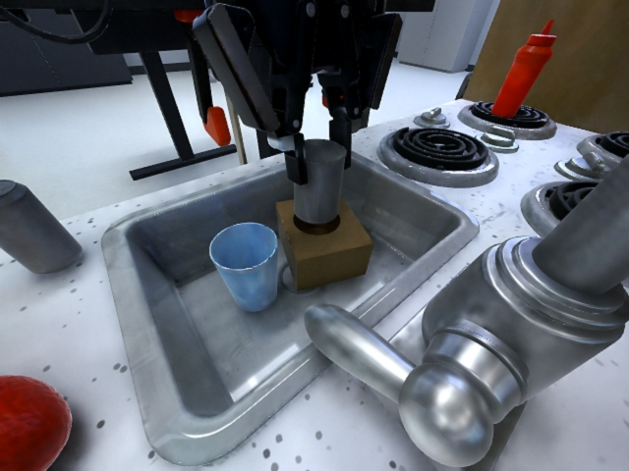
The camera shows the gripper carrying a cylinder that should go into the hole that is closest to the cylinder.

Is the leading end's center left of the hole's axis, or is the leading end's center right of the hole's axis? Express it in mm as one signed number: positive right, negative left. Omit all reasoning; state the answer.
-1.1

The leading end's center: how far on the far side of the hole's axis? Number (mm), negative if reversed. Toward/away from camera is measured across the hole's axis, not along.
7.0

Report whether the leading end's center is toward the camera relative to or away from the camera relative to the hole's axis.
away
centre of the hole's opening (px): (316, 218)
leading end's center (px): (316, 209)
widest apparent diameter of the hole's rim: 47 px
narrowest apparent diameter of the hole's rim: 30 px
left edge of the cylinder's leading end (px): (293, 208)
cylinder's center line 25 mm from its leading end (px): (317, 187)
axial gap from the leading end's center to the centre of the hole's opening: 5.8 mm
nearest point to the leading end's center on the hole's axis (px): (317, 214)
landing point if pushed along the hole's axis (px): (315, 214)
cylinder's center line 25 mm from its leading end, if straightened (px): (317, 187)
